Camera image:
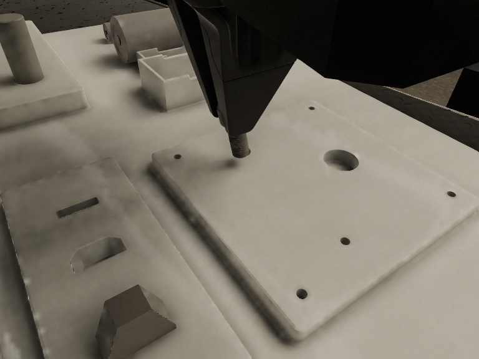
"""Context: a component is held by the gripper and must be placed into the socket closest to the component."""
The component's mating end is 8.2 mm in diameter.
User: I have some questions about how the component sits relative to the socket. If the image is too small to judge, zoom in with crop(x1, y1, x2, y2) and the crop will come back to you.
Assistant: crop(180, 120, 280, 220)
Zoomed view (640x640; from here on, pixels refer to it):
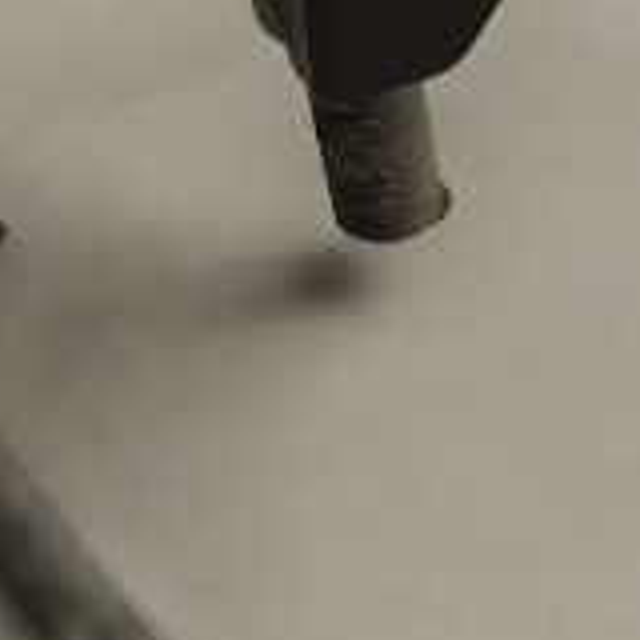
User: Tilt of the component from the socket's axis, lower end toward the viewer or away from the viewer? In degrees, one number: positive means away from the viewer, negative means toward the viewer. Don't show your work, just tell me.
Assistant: 8
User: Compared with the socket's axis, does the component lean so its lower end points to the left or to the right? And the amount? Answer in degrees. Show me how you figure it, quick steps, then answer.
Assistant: Lower end at [388, 208]
10 mm back along its center line: [369, 108]
If it were straight, that would be at [393, 95]
The difference has a component of 23.3 px to the left
At about 14.03 px/mm, that's 23.3 / 14.03 = 1.7 mm
Its tail end leans asin(1.7 / 10) = 10° that way, so its lower end points to the right
Answer: right, 10°
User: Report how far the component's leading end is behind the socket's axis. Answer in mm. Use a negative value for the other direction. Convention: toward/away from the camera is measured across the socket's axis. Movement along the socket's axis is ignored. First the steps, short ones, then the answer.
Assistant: Lower end at [388, 208], socket at [393, 198]
Gap along the axis ≈ 5.5 mm
Pushed straight in, it lands at [386, 266]
Its miss has a component of 68.6 px toward the viewer
Scale that way ≈ 7.8 px/mm
Offset = 68.6 / 7.8 = 8.8 mm
Answer: -8.8
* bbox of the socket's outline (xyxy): [337, 165, 450, 231]
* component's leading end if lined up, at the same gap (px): [396, 140]
